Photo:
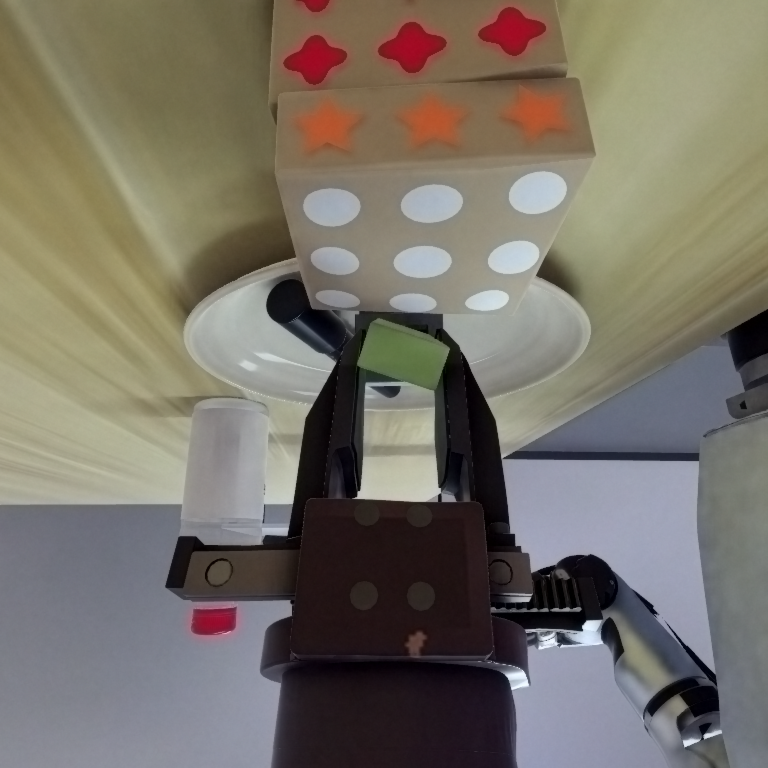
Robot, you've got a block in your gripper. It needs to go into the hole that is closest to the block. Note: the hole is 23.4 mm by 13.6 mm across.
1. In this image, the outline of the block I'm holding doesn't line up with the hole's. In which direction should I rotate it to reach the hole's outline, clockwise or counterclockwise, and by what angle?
Counterclockwise, 19°.
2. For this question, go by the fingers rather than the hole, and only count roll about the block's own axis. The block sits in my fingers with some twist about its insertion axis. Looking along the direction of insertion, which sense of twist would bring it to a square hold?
Counterclockwise
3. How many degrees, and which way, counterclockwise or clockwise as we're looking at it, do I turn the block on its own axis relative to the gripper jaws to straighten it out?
19 degrees counterclockwise
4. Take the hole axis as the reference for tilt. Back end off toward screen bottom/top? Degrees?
Toward screen bottom, 12°
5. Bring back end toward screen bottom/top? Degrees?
Toward screen top, 12°
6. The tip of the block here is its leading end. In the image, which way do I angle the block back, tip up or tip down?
Tip down
